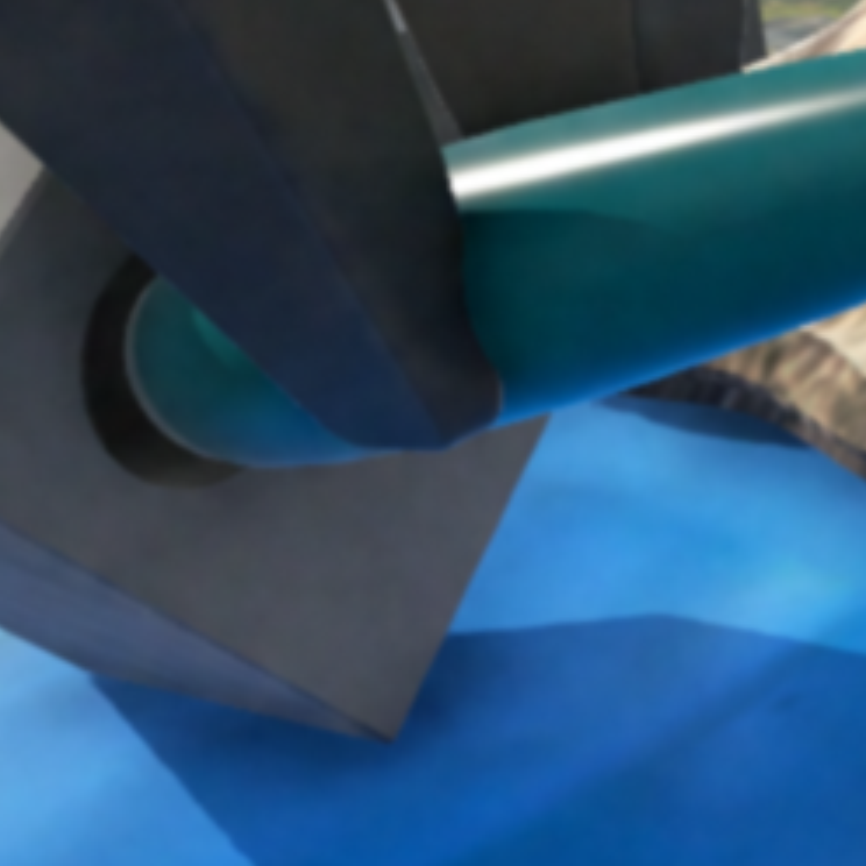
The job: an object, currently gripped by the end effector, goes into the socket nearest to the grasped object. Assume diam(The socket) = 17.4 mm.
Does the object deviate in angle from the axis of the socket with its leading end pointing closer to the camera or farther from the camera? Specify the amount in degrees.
farther, 18 degrees

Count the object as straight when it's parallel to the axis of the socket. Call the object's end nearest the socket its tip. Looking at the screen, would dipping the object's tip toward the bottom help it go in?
No

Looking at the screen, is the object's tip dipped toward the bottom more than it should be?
Yes

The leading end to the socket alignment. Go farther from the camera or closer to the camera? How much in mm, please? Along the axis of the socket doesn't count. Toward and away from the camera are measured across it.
0 mm
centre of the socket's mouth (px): (199, 358)
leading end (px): (218, 362)
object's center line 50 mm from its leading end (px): (720, 215)
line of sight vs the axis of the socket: 43 degrees
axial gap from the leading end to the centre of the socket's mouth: 2 mm
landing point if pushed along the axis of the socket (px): (197, 359)
